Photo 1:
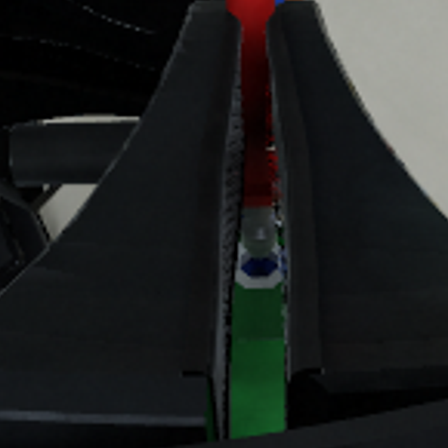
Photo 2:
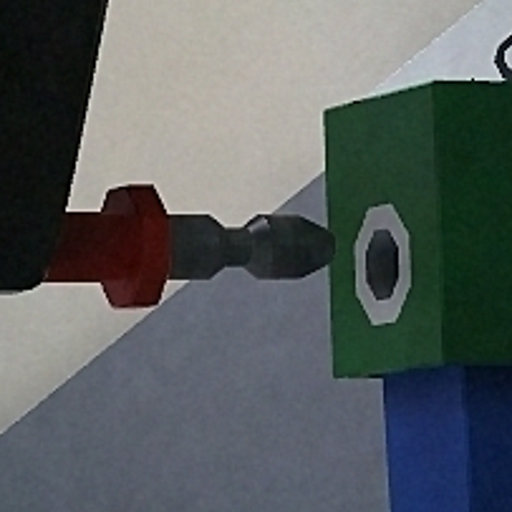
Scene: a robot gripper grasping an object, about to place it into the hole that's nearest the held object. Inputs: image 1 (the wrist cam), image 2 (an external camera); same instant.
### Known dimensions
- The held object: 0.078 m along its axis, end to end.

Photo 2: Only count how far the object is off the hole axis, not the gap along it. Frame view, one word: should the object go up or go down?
down
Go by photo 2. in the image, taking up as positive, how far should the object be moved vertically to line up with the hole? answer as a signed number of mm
-2 mm
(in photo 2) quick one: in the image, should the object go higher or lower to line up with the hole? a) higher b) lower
b
